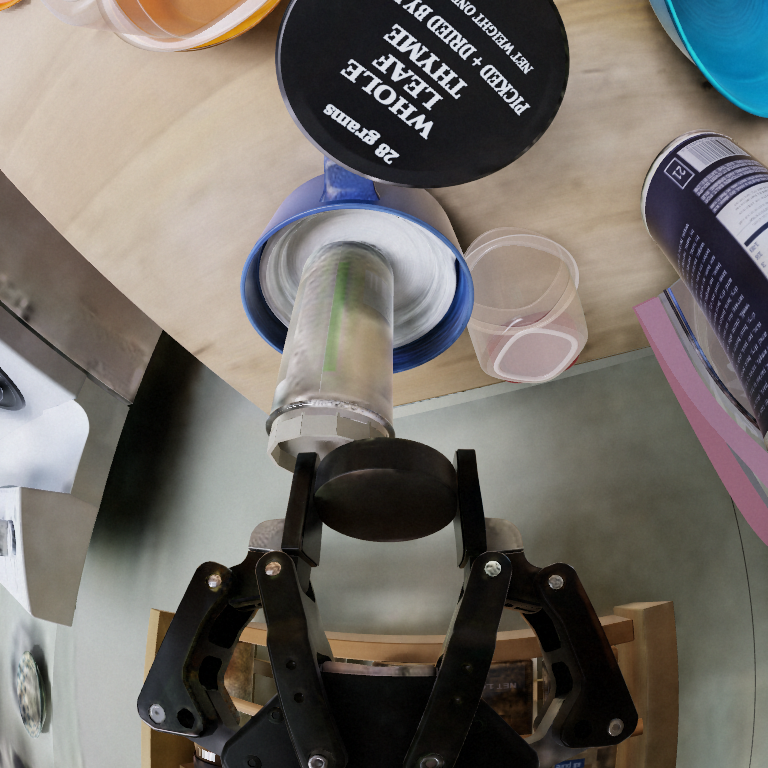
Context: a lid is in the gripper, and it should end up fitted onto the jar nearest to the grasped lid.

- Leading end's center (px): (386, 482)
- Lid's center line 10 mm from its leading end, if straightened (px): (386, 509)
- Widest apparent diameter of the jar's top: 120 px
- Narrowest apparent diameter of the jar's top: 47 px
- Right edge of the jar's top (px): (388, 464)
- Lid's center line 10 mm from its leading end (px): (385, 506)
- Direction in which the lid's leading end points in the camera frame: [0.02, -0.65, 0.76]

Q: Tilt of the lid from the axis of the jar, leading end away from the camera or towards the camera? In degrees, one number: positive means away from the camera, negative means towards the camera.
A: +14

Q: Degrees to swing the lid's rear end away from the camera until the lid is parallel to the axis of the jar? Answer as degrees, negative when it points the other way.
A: +14

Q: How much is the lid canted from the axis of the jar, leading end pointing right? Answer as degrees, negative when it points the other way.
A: +2

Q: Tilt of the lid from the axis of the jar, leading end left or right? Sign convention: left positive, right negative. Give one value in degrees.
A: -2

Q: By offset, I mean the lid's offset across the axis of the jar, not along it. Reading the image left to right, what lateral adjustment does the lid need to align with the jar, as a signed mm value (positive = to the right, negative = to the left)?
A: -21.5 mm

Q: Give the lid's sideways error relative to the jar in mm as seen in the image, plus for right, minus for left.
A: +21.5 mm
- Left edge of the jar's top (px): (267, 457)
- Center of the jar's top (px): (327, 461)
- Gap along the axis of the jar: 6.5 mm
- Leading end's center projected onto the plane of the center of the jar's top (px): (386, 466)
